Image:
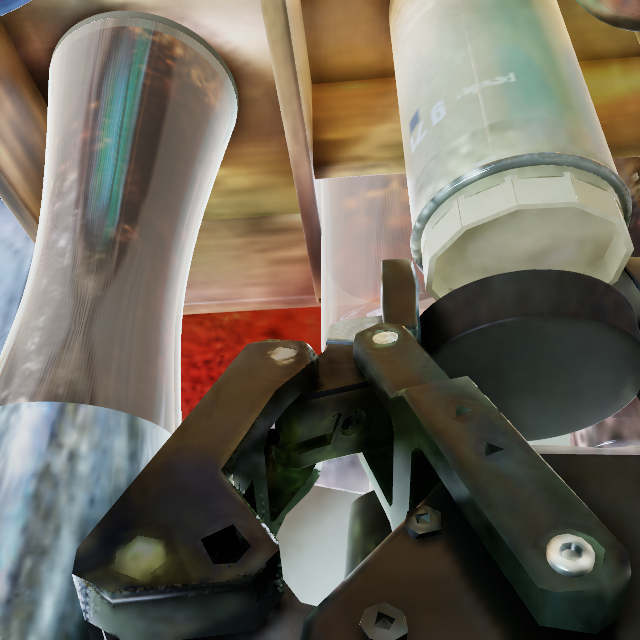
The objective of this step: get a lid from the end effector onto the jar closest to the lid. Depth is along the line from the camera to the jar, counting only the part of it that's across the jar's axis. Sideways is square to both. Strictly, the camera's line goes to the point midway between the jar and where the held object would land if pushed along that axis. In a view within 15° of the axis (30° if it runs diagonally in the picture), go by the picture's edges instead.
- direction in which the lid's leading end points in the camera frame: [0.03, -0.78, 0.62]
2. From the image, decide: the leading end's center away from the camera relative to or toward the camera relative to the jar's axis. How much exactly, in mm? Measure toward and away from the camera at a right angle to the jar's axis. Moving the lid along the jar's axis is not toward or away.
away, 11.9 mm
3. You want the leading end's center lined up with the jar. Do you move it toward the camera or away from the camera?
toward
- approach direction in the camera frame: [-0.01, -0.84, 0.54]
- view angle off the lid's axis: 54.8 degrees
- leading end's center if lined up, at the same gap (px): [534, 312]
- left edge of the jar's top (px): [426, 291]
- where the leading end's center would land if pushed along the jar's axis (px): [509, 303]
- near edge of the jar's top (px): [513, 205]
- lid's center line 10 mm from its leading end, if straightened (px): [525, 383]
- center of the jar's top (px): [525, 270]
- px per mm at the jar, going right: 4.8
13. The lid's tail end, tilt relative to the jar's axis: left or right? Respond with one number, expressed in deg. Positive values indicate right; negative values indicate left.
-0.4
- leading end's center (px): [517, 343]
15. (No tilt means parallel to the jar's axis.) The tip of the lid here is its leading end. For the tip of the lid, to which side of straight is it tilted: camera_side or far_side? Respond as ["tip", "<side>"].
["tip", "far_side"]
